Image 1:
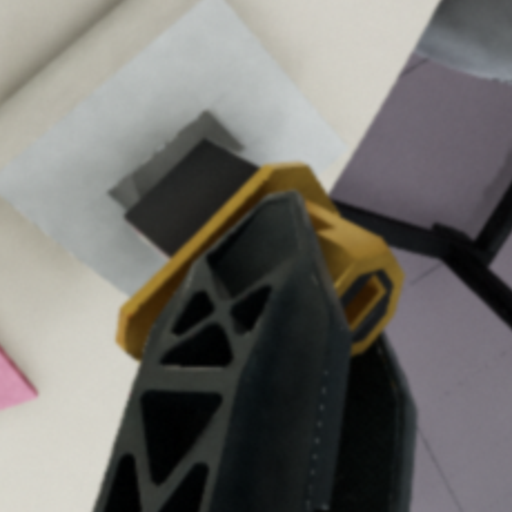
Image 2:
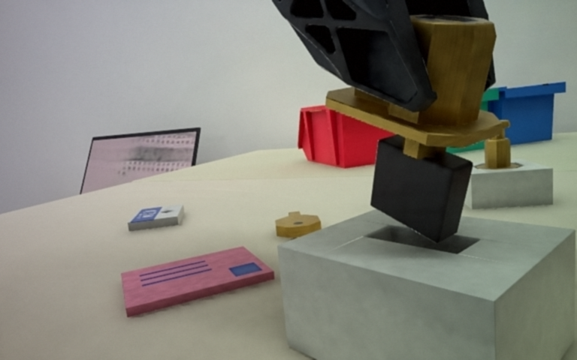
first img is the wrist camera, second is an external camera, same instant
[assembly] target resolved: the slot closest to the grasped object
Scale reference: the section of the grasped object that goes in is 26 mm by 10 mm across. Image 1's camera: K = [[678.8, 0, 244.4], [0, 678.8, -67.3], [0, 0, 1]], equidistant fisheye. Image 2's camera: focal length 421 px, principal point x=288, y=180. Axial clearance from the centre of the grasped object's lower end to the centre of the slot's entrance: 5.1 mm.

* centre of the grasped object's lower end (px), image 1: x=173, y=188
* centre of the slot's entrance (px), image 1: x=178, y=170
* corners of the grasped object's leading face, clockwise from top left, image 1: x=119, y=215, x=203, y=134, x=224, y=162, x=143, y=241
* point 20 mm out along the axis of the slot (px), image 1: x=201, y=218
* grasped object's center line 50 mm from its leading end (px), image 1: x=331, y=291
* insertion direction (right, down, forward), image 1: [-0.32, -0.18, 0.93]
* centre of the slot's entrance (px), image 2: x=419, y=237
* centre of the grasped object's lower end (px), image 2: x=410, y=219
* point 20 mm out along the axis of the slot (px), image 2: x=415, y=171
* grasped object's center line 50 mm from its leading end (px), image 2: x=441, y=48
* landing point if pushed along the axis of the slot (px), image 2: x=411, y=236
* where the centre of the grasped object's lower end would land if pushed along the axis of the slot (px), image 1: x=168, y=176
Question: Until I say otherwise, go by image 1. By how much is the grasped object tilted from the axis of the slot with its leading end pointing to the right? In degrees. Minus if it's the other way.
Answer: -19
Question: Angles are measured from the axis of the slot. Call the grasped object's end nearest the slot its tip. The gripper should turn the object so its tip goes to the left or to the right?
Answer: So the tip goes to the right.
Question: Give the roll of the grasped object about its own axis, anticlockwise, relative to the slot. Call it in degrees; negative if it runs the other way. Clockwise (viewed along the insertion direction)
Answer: -7
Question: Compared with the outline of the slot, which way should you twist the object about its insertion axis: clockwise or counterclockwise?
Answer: Twist it counterclockwise.
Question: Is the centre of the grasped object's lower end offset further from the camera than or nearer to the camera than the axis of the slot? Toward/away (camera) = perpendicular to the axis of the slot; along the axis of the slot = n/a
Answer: further
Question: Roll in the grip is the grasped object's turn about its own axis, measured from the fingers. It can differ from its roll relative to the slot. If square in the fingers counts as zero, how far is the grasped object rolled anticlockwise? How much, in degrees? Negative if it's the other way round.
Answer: -1
